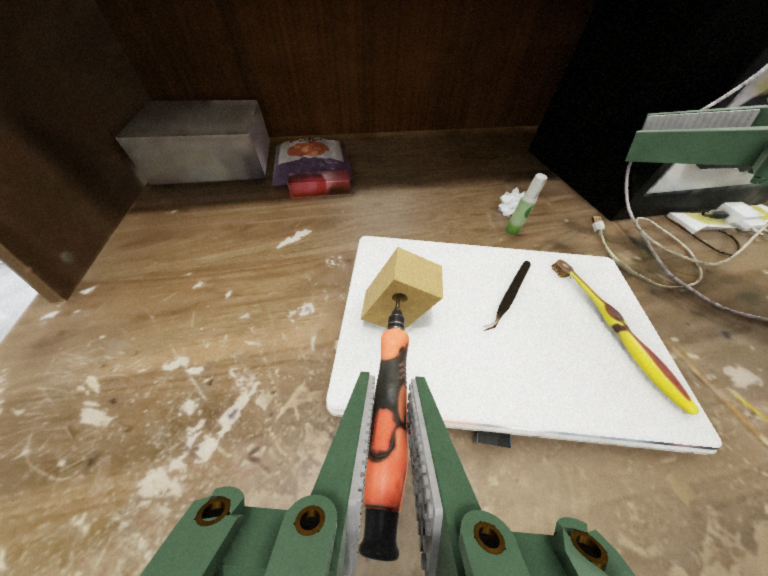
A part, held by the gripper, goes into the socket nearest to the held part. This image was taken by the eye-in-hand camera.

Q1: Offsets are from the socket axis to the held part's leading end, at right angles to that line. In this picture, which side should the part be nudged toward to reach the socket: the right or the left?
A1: It should be nudged toward the right.
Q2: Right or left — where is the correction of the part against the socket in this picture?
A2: Right
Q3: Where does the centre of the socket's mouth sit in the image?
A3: [399, 298]
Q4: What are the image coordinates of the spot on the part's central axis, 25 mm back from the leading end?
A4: [396, 327]
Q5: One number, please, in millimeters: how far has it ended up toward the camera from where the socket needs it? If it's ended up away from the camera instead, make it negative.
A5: +4.3 mm
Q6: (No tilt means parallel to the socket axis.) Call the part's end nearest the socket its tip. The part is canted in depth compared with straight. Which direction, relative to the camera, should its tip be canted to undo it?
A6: Toward the camera
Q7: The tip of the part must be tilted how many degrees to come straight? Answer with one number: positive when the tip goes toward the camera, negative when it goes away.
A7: +5°
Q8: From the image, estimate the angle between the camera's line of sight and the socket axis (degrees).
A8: 54
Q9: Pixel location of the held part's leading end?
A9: [398, 298]
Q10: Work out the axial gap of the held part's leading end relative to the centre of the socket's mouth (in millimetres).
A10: 3.4
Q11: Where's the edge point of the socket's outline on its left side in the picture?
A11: [391, 297]
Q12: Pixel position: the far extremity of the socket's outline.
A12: [399, 302]
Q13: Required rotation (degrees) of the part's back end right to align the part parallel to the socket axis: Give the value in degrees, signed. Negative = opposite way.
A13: -1
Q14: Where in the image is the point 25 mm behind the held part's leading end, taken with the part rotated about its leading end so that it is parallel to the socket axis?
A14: [395, 328]
